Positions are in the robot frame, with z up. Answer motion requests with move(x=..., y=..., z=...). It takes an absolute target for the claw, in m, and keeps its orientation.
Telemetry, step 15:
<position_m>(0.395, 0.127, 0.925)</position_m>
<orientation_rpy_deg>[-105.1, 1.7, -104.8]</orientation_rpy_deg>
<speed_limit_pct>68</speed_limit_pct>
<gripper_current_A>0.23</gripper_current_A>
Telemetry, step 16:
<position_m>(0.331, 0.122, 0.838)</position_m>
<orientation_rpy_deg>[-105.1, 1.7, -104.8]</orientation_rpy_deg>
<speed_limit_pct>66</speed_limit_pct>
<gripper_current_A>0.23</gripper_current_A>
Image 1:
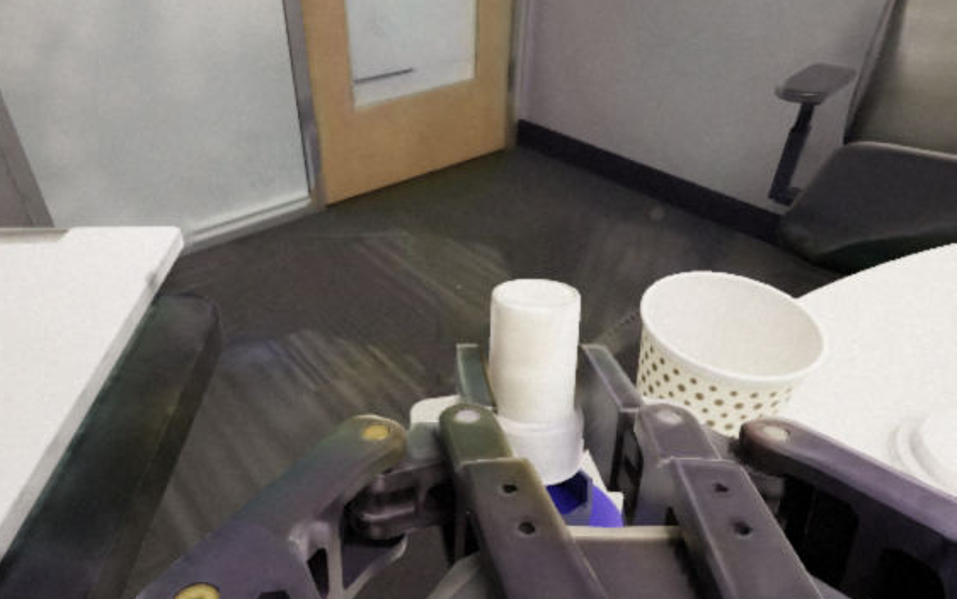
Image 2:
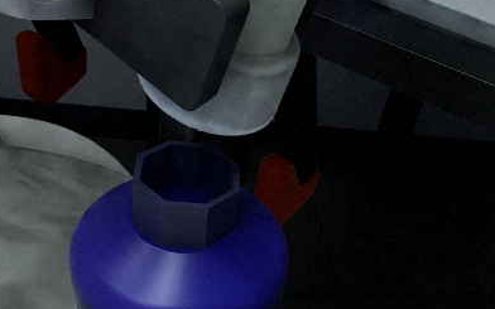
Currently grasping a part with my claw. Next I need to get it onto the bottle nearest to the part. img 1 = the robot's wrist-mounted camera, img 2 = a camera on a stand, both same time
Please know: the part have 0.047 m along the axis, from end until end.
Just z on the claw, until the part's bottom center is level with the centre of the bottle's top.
move(x=0.331, y=0.122, z=0.822)
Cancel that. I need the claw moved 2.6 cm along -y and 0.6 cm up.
move(x=0.331, y=0.096, z=0.844)
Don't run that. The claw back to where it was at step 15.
move(x=0.395, y=0.127, z=0.925)
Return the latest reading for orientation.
[-105.1, 1.7, -104.8]
